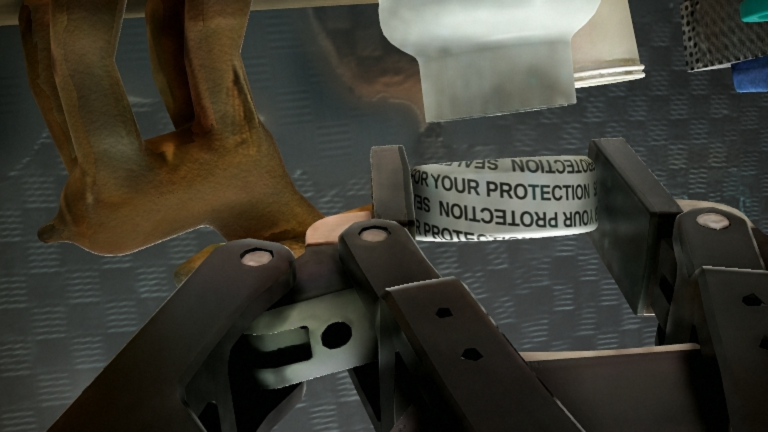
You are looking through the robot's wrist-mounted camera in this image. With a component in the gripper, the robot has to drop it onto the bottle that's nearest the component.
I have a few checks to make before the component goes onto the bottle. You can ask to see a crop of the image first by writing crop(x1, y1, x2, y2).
crop(380, 10, 650, 280)
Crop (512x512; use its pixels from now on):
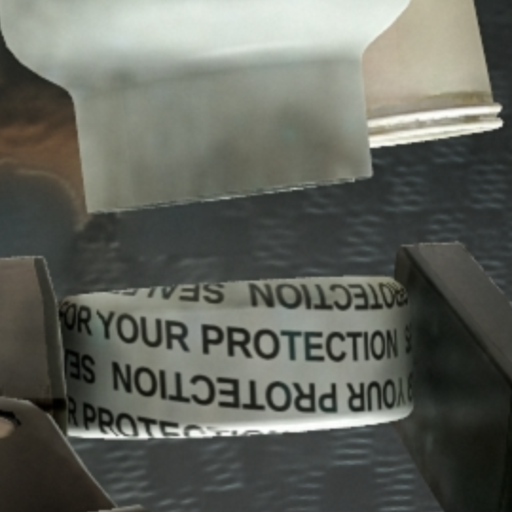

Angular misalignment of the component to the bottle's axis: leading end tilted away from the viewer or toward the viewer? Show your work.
Leading end at (224, 288)
10 mm back along its center line: (228, 377)
If it were straight, that would be at (233, 377)
The difference has a component of 0.7 px toward the viewer
At about 0.91 px/mm, that's 0.7 / 0.91 = 0.8 mm
Its back end leans asin(0.8 / 10) = 5° that way, so its leading end points away from the viewer
Answer: Away

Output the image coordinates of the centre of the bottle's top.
(228, 196)

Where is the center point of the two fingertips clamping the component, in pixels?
(215, 327)

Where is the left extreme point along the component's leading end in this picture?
(50, 299)

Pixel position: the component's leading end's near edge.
(223, 281)

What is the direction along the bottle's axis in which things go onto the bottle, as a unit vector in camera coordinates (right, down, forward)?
[-0.12, -0.99, -0.09]

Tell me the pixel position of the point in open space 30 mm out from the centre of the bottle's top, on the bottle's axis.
(256, 457)

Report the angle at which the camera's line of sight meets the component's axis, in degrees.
88

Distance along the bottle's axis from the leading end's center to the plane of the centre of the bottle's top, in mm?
10.1 mm

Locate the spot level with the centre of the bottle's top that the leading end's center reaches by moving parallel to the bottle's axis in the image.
(214, 197)
